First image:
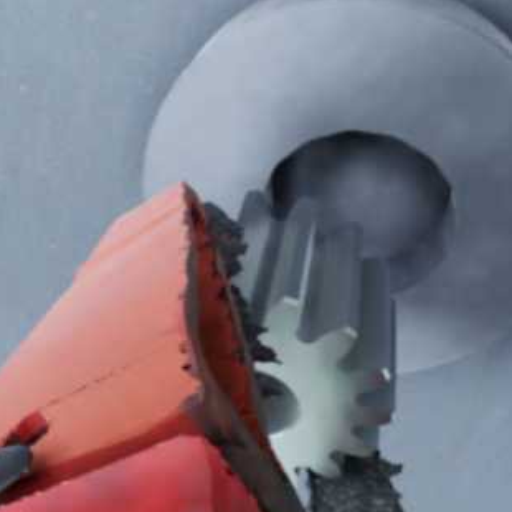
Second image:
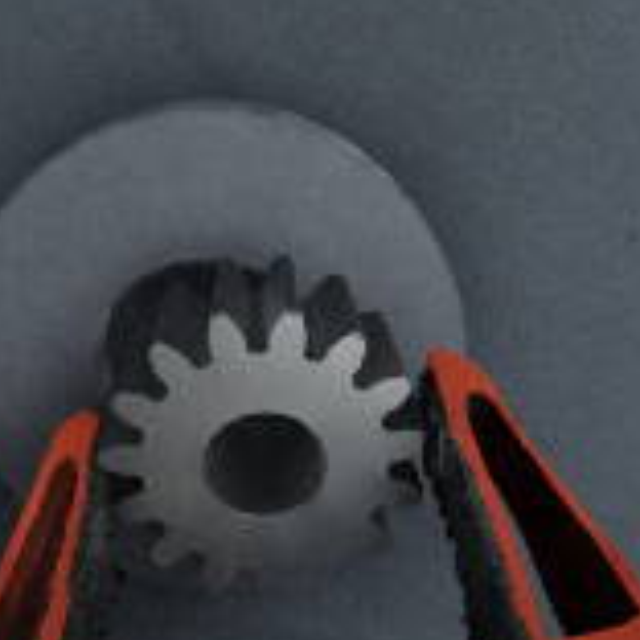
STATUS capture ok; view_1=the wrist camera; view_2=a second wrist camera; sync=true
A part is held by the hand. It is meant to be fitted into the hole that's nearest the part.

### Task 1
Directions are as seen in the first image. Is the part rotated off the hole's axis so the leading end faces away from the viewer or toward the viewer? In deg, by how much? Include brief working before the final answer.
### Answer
If it were straight, the part would be seen about 41° from end-on
It's seen about 40° from end-on
Its back end leans 41 - 40 = 1° toward the viewer, so its leading end points away from the viewer
So: away, 1°
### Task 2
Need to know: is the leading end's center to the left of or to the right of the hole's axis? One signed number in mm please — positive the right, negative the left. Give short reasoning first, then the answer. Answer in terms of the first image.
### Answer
Leading end at (272, 296), hole at (358, 221)
Gap along the axis ≈ 33.7 mm
Pushed straight in, it lands at (296, 195)
Its miss has a component of 65.1 px to the left
Scale that way ≈ 4.6 px/mm
Offset = 65.1 / 4.6 = 14.2 mm
So: -14.2
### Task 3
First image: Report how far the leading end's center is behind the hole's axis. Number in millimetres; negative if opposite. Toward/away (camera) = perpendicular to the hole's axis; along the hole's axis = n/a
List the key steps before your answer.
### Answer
The first image: leading end at (272, 296), hole at (358, 221)
The second image: leading end at (261, 387), hole at (207, 371)
Let g be the gap along the axis, d the offset away from the first image's camera, and s the offset to the right in the first image
s ≈ -14.2 mm
In the first image it looks 14.0 mm out along the axis: 0.55 g + 0.83 d + 0.08 s = 14.0
In the second image it looks 8.5 mm across the axis (right is positive): -0.95 d - 0.32 s = 8.5
Solving: g = 33.8 mm, d = -4.2 mm
So: -4.2
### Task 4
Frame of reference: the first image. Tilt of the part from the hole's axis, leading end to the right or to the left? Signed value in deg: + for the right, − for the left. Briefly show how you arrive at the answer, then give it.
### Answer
Leading end at (272, 296)
10 mm back along its center line: (263, 335)
If it were straight, that would be at (262, 336)
The difference has a component of 0.8 px to the right
At about 6.18 px/mm, that's 0.8 / 6.18 = 0.1 mm
Its back end leans asin(0.1 / 10) = 1° that way, so its leading end points to the left
So: -1
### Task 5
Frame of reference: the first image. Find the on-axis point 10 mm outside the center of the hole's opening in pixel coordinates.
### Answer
(356, 248)
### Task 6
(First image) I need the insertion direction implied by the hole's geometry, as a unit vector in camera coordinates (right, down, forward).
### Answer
[0.24, -0.60, 0.76]
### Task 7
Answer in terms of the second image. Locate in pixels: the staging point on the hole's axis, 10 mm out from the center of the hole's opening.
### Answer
(204, 391)
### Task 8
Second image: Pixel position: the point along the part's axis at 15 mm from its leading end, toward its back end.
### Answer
(263, 431)
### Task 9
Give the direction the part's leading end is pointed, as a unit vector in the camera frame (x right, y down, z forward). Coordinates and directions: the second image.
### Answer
[-0.02, -0.19, 0.98]
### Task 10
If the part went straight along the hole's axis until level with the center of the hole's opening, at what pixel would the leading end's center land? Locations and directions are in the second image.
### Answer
(262, 318)
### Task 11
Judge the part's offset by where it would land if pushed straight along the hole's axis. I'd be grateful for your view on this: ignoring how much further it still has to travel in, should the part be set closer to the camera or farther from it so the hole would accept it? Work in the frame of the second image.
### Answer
farther
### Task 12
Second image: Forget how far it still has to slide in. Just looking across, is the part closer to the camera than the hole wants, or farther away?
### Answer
closer
